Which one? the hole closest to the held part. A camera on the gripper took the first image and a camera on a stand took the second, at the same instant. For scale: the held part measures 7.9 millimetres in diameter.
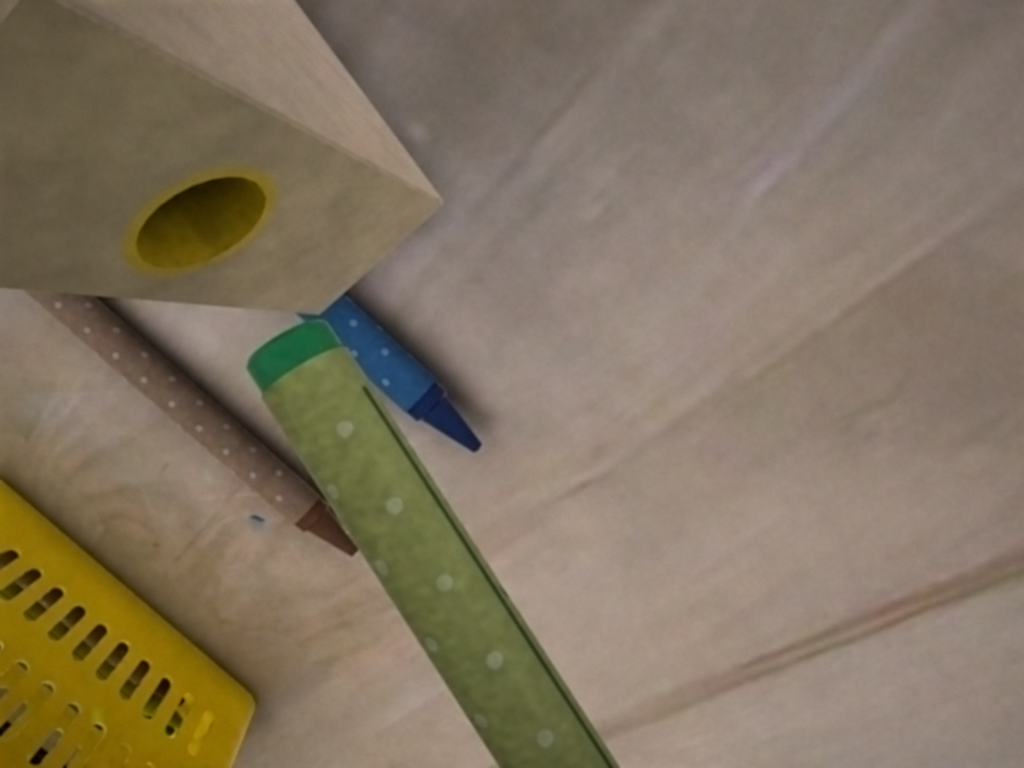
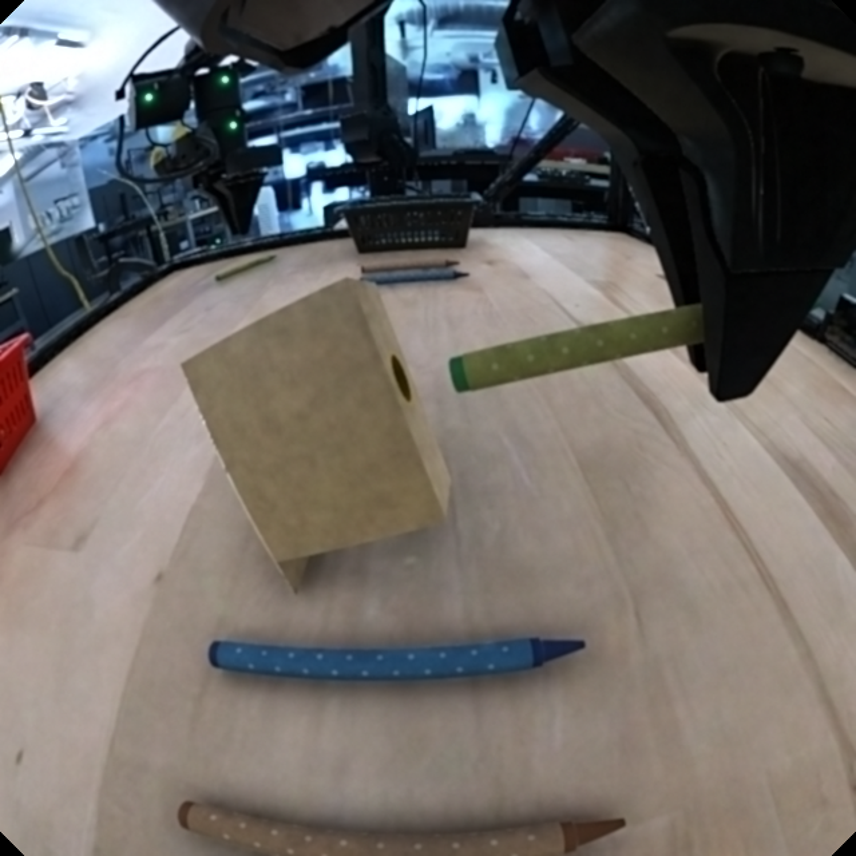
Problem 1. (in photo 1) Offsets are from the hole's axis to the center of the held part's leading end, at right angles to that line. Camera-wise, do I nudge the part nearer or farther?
nearer
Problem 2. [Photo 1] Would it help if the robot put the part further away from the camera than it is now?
No
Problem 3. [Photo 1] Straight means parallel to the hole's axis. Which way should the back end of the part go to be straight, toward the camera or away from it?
Toward the camera, by 6°.
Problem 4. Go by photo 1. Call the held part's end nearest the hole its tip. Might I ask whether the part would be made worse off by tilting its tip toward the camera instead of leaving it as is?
Yes
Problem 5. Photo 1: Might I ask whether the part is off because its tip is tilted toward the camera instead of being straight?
Yes
